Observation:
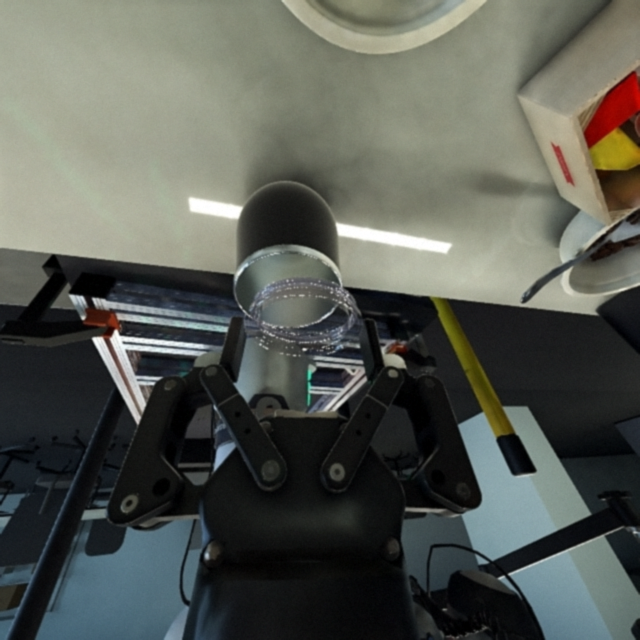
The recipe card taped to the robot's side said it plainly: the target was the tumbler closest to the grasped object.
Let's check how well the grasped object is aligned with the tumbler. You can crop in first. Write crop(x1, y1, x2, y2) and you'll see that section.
crop(190, 180, 410, 400)
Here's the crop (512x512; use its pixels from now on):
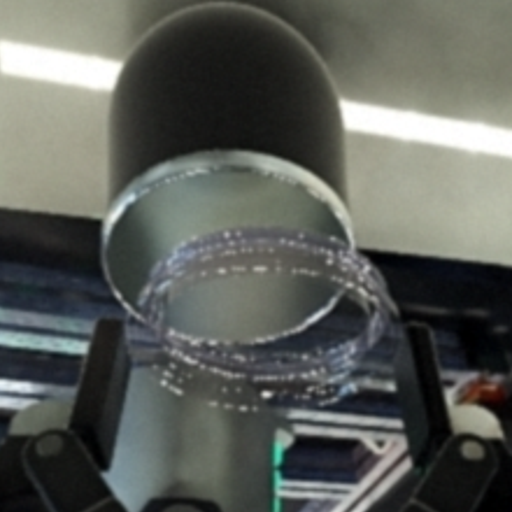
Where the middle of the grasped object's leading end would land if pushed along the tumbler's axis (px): [264, 270]
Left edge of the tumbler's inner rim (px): [109, 274]
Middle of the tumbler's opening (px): [231, 270]
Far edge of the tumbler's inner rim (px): [237, 342]
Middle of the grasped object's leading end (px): [267, 302]
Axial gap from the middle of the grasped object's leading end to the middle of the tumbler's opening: 13.6 mm

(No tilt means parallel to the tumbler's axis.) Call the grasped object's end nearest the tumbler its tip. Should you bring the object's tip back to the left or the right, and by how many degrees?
The left, 4.1°

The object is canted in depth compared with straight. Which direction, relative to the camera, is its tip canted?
Toward the camera
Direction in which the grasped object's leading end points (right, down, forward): [-0.01, -0.83, 0.56]
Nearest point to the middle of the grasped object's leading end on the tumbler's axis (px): [232, 303]
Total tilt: 6.5°
